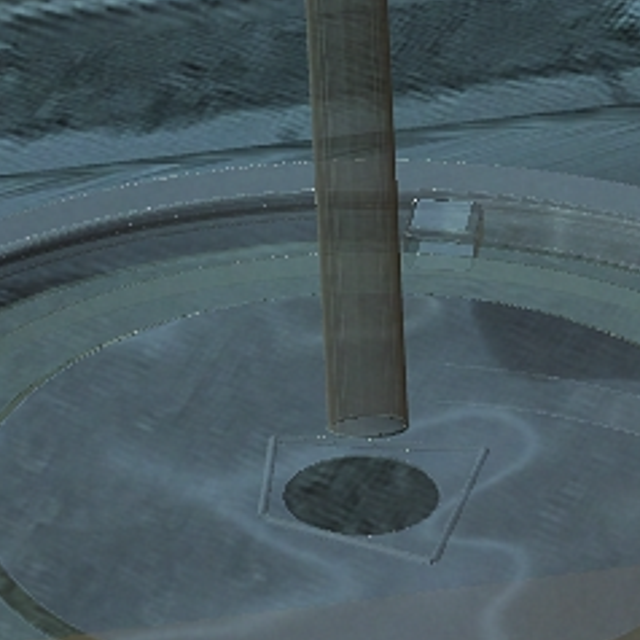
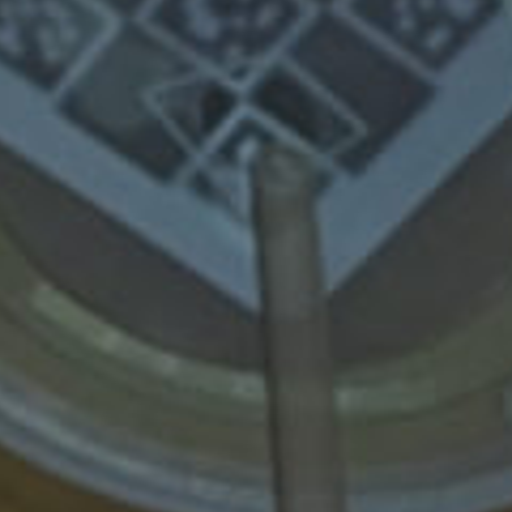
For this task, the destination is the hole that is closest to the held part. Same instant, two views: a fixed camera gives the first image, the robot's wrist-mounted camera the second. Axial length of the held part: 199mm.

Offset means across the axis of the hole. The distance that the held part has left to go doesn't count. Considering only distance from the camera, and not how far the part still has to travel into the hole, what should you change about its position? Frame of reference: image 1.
Move it closer to the camera
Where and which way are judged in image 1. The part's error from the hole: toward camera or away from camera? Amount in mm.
Away from camera, 4.0 mm.
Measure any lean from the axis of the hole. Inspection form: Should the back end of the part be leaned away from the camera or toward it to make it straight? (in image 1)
The back end should be leaned 14° toward the camera.
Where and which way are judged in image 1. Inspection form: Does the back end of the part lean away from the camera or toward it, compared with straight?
The back end leans 14° away from the camera.
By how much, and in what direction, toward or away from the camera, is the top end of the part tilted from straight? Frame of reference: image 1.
14° away from the camera
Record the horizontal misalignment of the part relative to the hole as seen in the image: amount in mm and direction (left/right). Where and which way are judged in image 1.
0.9 mm left
